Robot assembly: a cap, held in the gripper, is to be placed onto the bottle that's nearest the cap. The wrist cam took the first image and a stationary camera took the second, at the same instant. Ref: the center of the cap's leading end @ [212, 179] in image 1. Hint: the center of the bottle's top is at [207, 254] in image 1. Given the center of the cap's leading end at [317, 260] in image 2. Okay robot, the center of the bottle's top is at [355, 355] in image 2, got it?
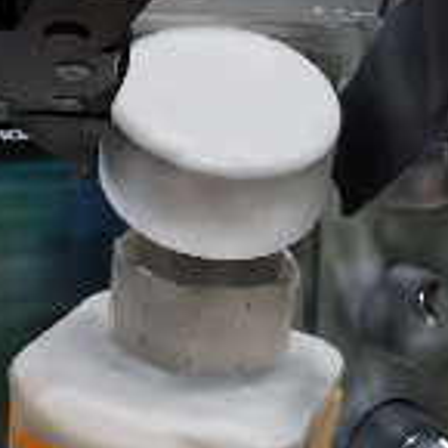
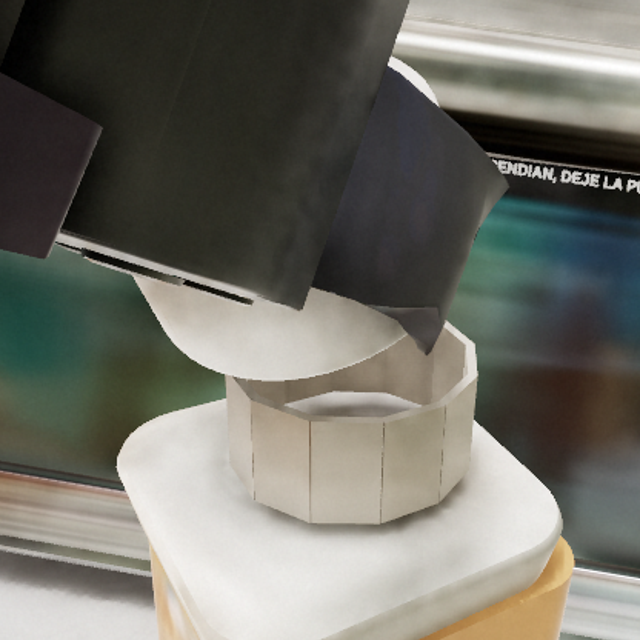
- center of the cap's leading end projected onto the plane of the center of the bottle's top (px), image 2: [317, 368]
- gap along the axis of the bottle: 0.0171 m
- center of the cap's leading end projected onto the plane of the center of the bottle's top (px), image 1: [201, 265]

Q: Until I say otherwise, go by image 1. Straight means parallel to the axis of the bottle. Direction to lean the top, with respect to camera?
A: Away from the camera.

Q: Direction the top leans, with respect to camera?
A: Toward the camera.

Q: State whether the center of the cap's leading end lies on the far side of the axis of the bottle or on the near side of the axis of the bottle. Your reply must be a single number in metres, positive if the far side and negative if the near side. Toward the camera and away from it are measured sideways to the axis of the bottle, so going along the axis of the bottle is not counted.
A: -0.0066

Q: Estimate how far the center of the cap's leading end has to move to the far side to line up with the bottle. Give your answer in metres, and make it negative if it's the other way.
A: 0.0066
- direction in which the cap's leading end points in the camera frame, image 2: [0.11, 0.65, 0.75]

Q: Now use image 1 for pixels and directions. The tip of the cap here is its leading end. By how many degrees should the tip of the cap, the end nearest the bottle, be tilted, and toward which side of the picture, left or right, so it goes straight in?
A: 3° to the right

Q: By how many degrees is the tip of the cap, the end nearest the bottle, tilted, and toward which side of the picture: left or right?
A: 3° to the left
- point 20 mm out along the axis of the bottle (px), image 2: [357, 231]
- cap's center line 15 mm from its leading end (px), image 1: [222, 116]

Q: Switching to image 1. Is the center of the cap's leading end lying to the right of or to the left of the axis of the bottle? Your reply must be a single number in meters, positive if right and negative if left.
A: -0.0008

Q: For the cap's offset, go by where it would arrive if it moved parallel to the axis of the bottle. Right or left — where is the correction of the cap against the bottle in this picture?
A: Right

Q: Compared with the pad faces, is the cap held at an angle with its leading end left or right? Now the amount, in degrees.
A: 0°

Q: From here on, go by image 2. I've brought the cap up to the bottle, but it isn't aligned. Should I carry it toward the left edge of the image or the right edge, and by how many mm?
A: The right edge, 5.4 mm

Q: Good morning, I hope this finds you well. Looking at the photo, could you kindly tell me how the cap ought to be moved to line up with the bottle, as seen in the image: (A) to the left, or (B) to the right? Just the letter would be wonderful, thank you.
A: B
